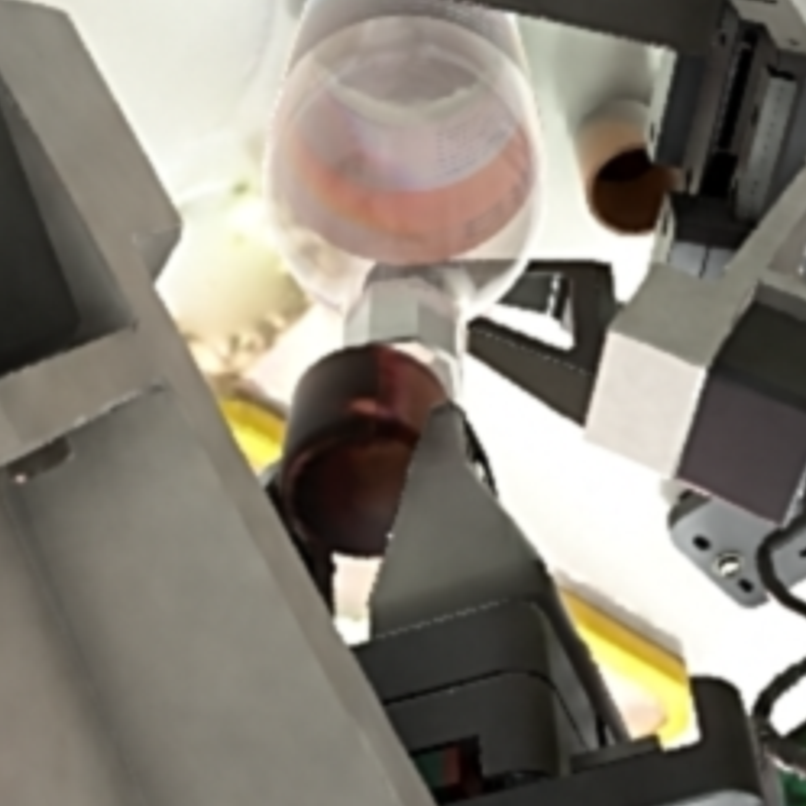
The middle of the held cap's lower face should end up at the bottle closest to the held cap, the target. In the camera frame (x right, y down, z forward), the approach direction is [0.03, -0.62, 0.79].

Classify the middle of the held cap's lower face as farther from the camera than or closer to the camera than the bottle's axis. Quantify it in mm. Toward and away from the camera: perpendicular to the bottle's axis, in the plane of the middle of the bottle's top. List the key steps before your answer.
Leading end at [370, 413], bottle at [401, 387]
Gap along the axis ≈ 8.4 mm
Pushed straight on, it lands at [371, 384]
Its miss has a component of 0.9 px closer to the camera
Scale that way ≈ 4.62 px/mm
Offset = 0.9 / 4.62 = 0.2 mm
So: Closer, 0.2 mm

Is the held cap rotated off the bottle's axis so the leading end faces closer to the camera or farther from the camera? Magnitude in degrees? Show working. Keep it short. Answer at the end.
If it were straight, the held cap would be seen about 37° from end-on
It's seen about 34° from end-on
Its rear end leans 37 - 34 = 3° closer to the camera, so its leading end points farther from the camera
So: Farther, 3°

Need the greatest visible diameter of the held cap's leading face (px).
161 px

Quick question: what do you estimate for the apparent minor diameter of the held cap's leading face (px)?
133 px

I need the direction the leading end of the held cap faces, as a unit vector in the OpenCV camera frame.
[0.05, -0.59, 0.81]

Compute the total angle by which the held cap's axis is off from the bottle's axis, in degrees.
2°
